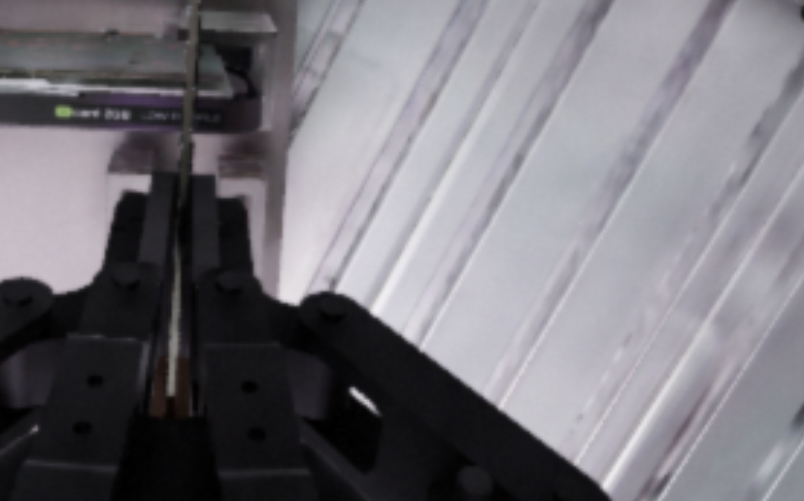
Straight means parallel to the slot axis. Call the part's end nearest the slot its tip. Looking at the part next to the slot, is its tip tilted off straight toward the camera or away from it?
Its tip is tilted off away from the camera.

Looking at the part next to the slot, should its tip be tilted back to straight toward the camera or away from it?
Its tip should be tilted back toward the camera.

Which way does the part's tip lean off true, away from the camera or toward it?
Away

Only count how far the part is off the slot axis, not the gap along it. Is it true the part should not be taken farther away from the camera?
No

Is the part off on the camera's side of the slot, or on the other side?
the camera's side
